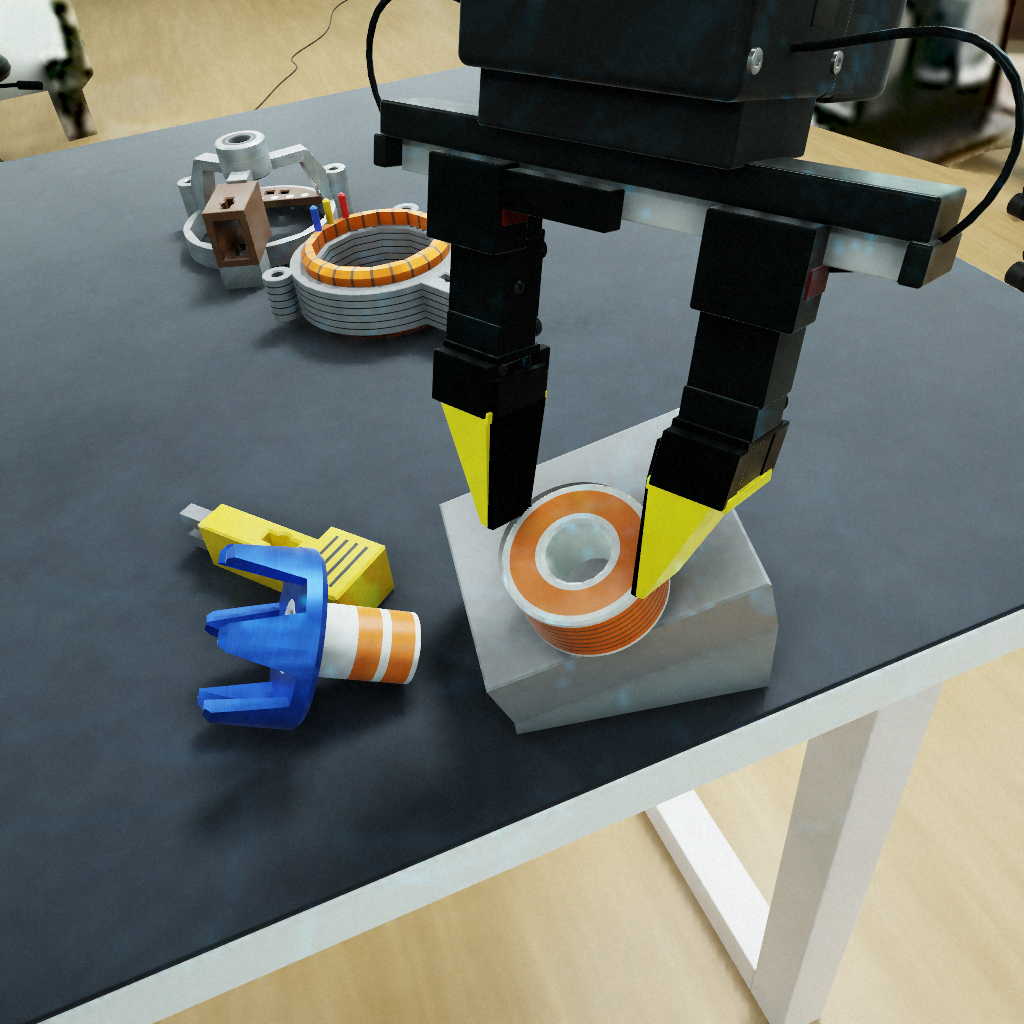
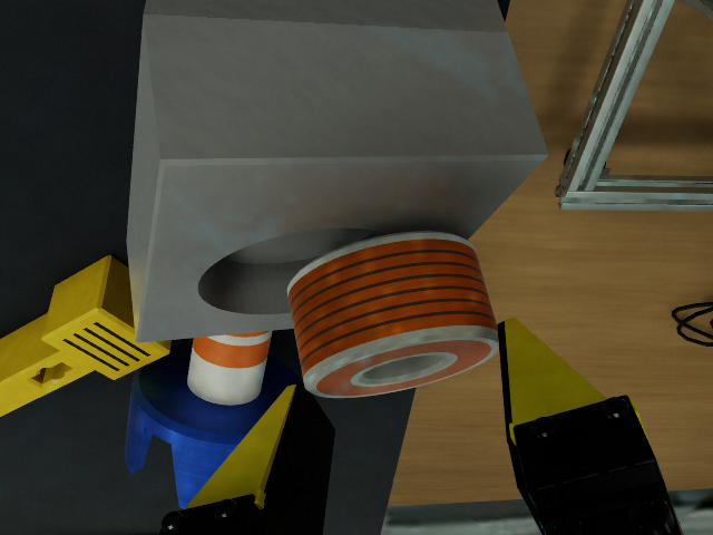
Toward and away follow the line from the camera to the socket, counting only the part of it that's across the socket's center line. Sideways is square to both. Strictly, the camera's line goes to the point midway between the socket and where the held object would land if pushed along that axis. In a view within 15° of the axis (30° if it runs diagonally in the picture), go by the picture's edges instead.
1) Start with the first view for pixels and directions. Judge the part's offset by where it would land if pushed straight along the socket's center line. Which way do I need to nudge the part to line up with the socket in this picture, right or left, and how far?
Left, 1.0 mm
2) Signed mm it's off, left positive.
-1.0 mm
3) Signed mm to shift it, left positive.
1.0 mm
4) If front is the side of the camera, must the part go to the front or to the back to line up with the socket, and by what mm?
To the back, 17.5 mm.
